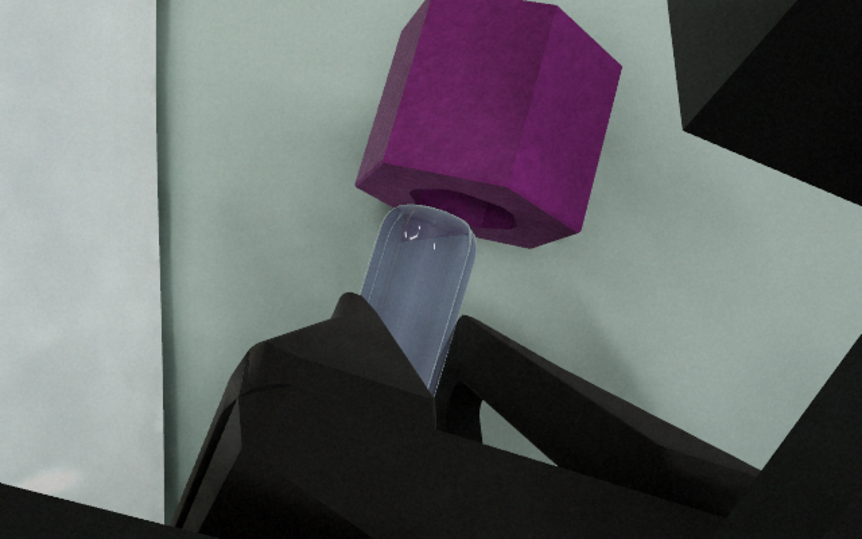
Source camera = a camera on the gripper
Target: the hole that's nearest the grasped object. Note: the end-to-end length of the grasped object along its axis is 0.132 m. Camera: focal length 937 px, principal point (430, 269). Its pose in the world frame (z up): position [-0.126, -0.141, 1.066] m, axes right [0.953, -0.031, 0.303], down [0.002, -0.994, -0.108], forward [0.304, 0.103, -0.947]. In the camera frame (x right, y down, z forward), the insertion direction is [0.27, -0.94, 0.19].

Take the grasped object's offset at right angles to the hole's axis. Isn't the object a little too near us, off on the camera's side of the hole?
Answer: No
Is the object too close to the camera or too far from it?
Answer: Too far
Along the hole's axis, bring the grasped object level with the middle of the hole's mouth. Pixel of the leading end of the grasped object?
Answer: (438, 206)
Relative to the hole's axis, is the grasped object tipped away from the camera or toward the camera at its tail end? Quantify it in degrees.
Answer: Away, 1°
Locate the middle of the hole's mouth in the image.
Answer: (463, 209)
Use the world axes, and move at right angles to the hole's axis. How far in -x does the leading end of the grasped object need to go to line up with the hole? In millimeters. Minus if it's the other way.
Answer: -3.5
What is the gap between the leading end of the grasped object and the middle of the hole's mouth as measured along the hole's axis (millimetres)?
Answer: 1.2 mm
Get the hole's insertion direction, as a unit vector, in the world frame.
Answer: [0.31, 0.95, 0.00]
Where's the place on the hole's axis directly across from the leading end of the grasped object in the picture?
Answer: (461, 215)
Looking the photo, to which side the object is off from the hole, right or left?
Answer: Left
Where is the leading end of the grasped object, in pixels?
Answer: (436, 212)
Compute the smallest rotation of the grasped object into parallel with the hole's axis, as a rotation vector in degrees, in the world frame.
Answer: [-1, 0, 1]
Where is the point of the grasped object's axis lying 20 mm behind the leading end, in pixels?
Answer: (406, 314)
